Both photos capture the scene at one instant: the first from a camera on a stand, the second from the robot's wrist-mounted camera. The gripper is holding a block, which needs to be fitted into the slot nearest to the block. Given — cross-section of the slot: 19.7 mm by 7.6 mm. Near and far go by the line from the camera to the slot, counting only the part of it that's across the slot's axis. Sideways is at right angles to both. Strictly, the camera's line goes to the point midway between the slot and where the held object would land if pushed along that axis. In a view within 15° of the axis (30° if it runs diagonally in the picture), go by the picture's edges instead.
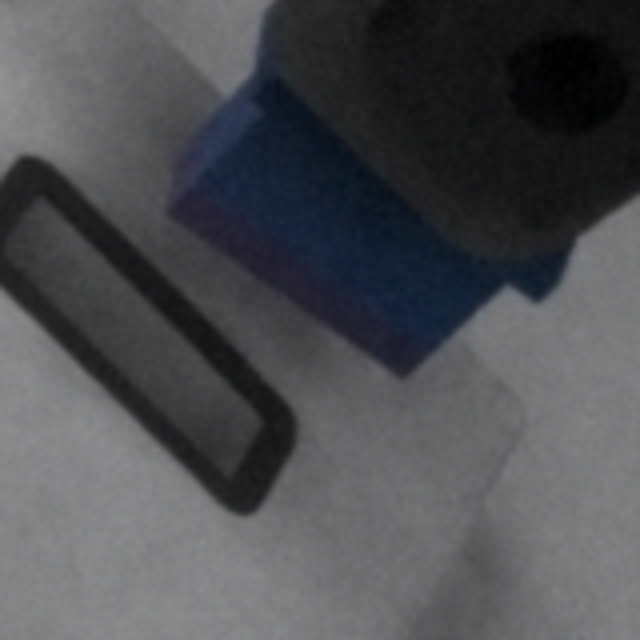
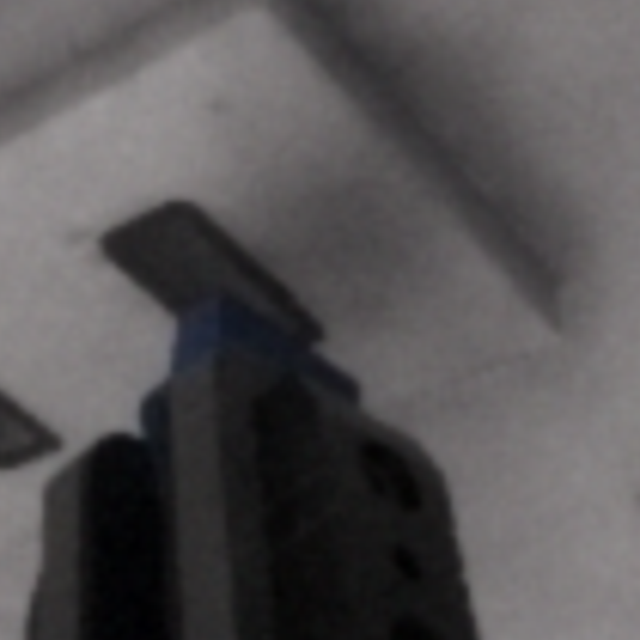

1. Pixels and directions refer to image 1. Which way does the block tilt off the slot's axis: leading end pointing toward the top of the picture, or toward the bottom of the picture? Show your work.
Leading end at (289, 267)
10 mm back along its center line: (396, 162)
If it were straight, that would be at (402, 180)
The difference has a component of 18.1 px toward the top of the picture
At about 17.25 px/mm, that's 18.1 / 17.25 = 1.0 mm
Its back end leans asin(1.0 / 10) = 6° that way, so its leading end points toward the bottom of the picture
Answer: Down
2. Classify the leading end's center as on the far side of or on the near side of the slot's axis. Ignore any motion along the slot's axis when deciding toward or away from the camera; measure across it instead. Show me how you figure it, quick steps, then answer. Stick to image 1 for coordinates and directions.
Image 1: leading end at (289, 267), slot at (137, 333)
Image 2: leading end at (270, 353), slot at (215, 290)
Let g be the gap along the axis, d the offset away from image 1's camera, and s the offset downward in image 1
s ≈ 2.4 mm
In image 1 it looks 9.5 mm out along the axis: 0.81 g + 0.59 d = 9.5
In image 2 it looks 5.3 mm out along the axis: 0.75 g - 0.34 d + 0.57 s = 5.3
Solving: g = 7.7 mm, d = 5.5 mm
Answer: Far side
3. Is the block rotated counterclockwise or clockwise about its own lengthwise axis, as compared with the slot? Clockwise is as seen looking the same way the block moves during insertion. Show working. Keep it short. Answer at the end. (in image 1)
Across its leading end, its midline runs from (169, 183) to (406, 350)
Matched to the slot, that would run from (175, 168) to (402, 366)
So it's rolled about 12° counterclockwise
Answer: Counterclockwise
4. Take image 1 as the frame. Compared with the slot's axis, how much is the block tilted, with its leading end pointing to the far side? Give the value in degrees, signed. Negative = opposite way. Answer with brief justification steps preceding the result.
Leading end at (289, 267)
10 mm back along its center line: (396, 162)
If it were straight, that would be at (402, 180)
The difference has a component of 7.3 px to the far side
At about 9.26 px/mm, that's 7.3 / 9.26 = 0.8 mm
Its back end leans asin(0.8 / 10) = 5° that way, so its leading end points to the near side
Answer: -5
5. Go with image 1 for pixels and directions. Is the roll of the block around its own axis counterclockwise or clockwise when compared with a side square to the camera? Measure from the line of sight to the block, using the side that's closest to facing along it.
Counterclockwise
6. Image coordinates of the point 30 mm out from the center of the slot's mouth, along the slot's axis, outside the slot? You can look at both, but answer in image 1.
(481, 65)
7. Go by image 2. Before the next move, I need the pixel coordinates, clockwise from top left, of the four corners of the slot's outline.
(121, 246), (182, 216), (304, 332), (244, 357)
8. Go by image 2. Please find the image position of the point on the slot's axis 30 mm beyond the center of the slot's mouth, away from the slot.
(182, 548)
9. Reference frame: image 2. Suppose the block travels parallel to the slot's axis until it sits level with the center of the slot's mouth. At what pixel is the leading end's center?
(276, 292)
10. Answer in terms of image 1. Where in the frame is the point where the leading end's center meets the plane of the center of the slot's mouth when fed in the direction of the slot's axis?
(204, 332)
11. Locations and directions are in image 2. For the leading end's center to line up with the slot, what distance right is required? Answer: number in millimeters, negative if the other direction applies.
-6.0
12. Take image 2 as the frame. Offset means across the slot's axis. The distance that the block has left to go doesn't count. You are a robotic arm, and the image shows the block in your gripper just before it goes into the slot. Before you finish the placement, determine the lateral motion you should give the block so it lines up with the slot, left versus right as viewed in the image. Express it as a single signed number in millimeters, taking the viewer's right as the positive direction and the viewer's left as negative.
-6.0 mm
